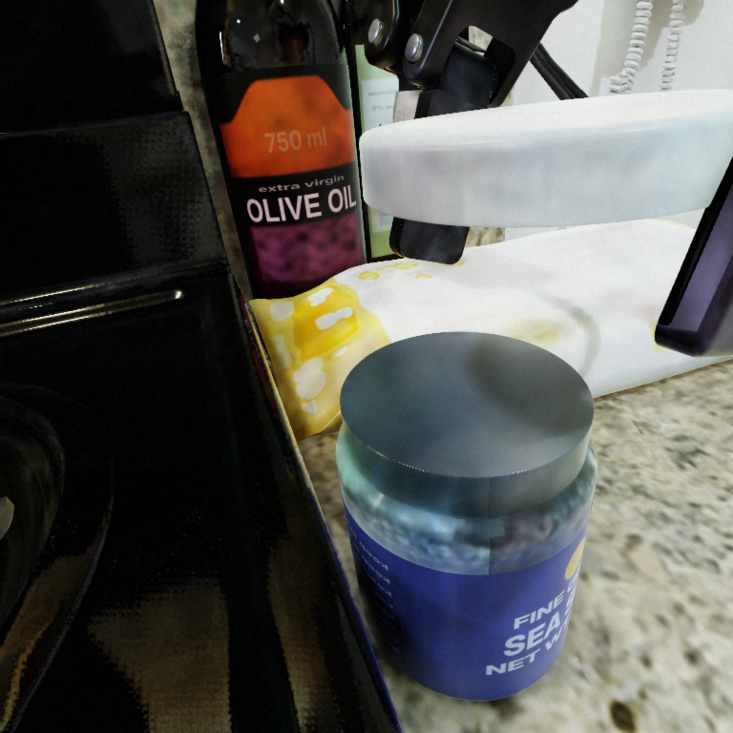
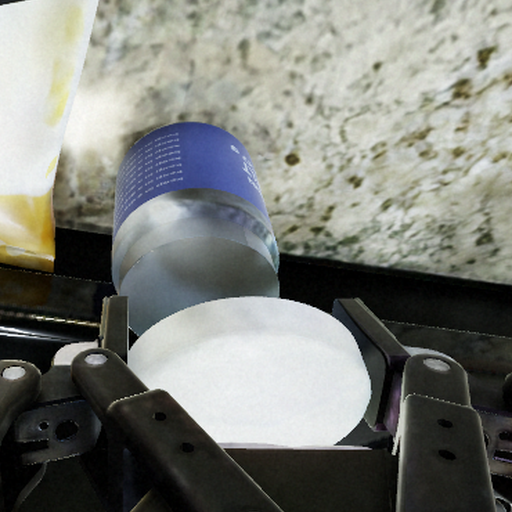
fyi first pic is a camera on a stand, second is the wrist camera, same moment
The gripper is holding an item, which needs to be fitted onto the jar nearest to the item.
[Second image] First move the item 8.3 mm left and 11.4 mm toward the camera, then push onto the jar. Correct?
Not yet. That move goes the wrong way. Shift the item 8.3 mm left and 11.4 mm away from the camera. Then slide it straight on.
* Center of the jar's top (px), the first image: [460, 385]
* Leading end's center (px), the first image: [536, 179]
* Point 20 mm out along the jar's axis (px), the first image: [461, 308]
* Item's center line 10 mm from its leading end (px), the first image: [541, 119]
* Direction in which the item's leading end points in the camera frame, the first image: [0.11, 0.85, 0.52]
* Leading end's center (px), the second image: [237, 378]
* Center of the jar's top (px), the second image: [198, 301]
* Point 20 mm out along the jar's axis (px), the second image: [203, 342]
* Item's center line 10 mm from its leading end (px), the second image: [243, 409]
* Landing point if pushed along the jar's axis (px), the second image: [217, 274]
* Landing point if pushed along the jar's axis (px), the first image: [517, 377]

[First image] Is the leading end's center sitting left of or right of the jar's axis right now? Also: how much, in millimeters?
Right, 13.1 mm

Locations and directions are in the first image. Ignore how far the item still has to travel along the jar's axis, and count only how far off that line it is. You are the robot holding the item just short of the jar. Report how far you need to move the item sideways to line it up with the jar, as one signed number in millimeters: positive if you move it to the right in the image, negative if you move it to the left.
-13.1 mm
